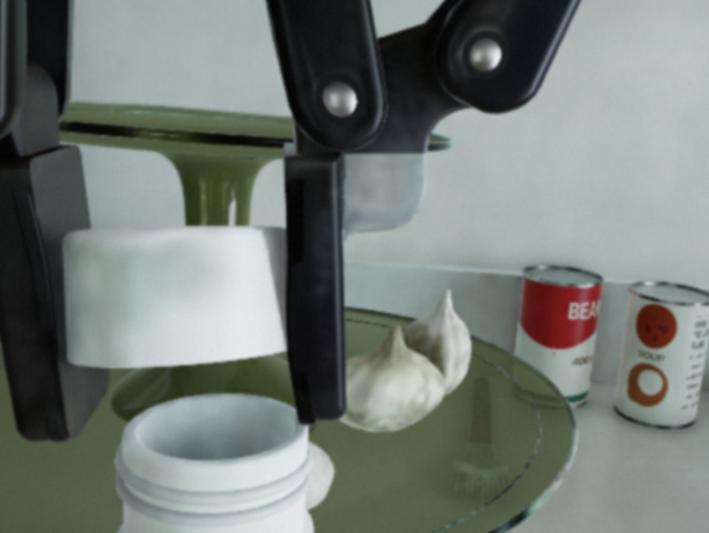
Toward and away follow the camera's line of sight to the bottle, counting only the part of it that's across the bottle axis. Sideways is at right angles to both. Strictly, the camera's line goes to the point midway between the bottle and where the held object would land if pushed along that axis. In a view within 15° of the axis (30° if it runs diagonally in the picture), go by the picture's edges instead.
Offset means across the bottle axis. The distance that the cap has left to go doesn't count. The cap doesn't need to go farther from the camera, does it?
Yes, it does.
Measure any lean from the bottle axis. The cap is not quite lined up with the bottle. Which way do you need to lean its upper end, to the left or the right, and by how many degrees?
To the right, 2.7°
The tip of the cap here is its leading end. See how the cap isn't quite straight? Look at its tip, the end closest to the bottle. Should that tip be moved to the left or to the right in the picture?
Left
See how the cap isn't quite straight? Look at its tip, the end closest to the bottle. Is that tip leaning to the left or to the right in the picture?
Right
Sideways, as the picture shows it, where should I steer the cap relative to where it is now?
Further right
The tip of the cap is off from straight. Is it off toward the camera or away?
toward
